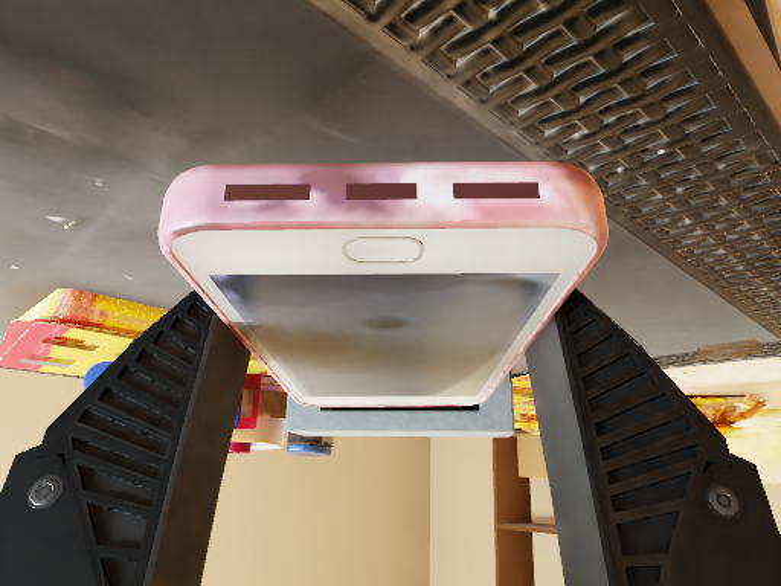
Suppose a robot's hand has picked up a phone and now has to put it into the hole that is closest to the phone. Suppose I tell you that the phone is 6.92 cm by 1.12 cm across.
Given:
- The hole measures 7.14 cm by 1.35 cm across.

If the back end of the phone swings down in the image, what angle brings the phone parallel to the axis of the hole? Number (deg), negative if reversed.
3

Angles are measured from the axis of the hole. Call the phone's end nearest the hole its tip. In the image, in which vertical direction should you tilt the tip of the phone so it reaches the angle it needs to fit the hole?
Up
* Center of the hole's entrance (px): (398, 395)
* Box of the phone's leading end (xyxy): [313, 378, 468, 407]
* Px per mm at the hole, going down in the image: 2.3
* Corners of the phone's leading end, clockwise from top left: (314, 379), (466, 378), (468, 406), (313, 407)

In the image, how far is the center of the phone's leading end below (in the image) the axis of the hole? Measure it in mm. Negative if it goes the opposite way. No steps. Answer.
4.1

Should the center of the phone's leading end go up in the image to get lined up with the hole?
Yes

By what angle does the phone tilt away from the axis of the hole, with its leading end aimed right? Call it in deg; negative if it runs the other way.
-7

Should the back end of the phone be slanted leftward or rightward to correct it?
It should be slanted leftward.
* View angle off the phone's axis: 12 degrees

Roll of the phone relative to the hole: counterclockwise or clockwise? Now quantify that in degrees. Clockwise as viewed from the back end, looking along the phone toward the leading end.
Counterclockwise, 1 degree

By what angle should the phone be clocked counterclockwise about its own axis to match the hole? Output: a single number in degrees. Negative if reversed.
-1
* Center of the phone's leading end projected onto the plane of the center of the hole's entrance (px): (400, 405)
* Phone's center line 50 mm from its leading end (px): (389, 358)

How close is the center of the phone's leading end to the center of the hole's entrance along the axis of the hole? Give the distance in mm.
Can't tell exactly when looking along the axis: probably 32 to 58 mm. A look from the side would settle it.
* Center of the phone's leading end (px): (390, 393)
